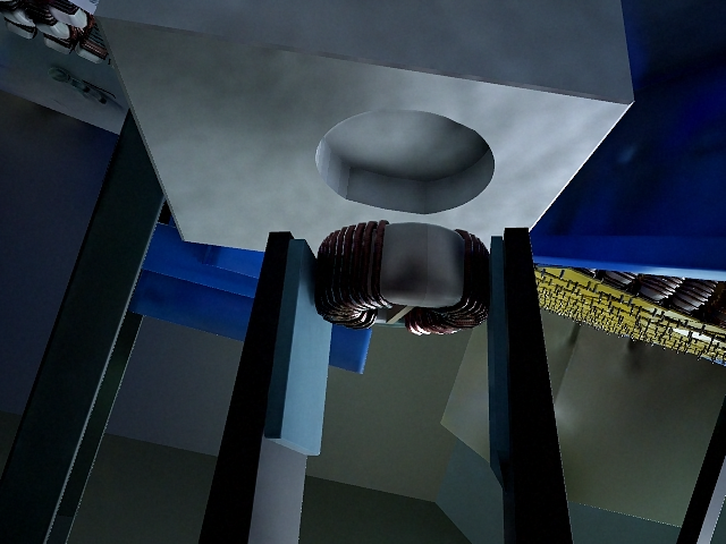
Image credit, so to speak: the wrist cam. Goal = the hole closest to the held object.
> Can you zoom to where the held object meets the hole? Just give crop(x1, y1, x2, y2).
crop(240, 0, 600, 360)
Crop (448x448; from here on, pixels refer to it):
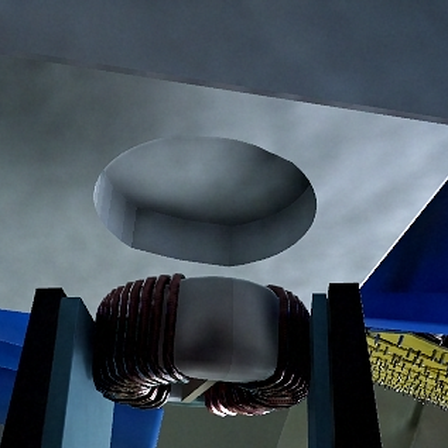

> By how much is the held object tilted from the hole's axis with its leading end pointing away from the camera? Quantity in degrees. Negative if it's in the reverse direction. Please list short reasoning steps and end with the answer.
Leading end at (202, 304)
10 mm back along its center line: (201, 359)
If it were straight, that would be at (199, 356)
The difference has a component of 3.2 px away from the camera
At about 2.33 px/mm, that's 3.2 / 2.33 = 1.4 mm
Its back end leans asin(1.4 / 10) = 8° that way, so its leading end points toward the camera
Final answer: -8

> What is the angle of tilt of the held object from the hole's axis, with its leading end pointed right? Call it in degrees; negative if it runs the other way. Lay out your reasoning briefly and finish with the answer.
Leading end at (202, 304)
10 mm back along its center line: (201, 359)
If it were straight, that would be at (199, 356)
The difference has a component of 2.5 px right
At about 5.9 px/mm, that's 2.5 / 5.9 = 0.4 mm
Its back end leans asin(0.4 / 10) = 2° that way, so its leading end points left
Final answer: -2

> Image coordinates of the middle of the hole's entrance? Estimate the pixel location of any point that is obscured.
(203, 210)

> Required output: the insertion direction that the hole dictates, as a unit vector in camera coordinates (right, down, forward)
[0.10, -0.90, 0.42]

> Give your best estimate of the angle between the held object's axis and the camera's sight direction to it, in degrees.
70

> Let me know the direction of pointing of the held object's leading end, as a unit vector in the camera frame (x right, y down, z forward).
[0.05, -0.96, 0.29]

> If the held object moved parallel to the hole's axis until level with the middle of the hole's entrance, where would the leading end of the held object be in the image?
(210, 209)

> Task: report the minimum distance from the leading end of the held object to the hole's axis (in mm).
1.3
